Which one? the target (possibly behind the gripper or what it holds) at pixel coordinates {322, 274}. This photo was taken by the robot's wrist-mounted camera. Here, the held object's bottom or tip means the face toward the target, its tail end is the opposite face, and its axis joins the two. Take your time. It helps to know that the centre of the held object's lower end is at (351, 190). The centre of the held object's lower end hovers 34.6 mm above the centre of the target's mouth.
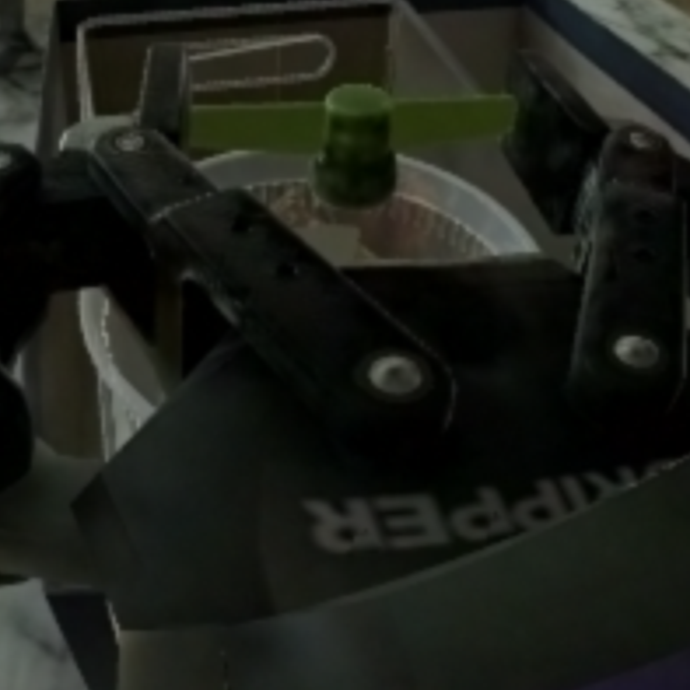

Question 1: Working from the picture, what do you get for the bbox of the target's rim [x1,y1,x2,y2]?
[93, 147, 546, 464]
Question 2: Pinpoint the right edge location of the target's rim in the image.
(547, 288)
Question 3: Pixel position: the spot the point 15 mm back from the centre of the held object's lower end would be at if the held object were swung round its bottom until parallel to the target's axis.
(357, 128)
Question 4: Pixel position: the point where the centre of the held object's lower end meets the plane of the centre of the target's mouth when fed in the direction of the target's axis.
(338, 310)
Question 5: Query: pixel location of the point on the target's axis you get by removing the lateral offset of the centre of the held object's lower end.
(332, 156)
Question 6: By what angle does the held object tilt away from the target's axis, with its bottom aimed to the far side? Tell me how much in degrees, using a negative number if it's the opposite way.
0.6
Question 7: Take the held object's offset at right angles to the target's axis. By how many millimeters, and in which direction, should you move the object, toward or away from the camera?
12 mm away from the camera
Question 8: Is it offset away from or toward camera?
Toward
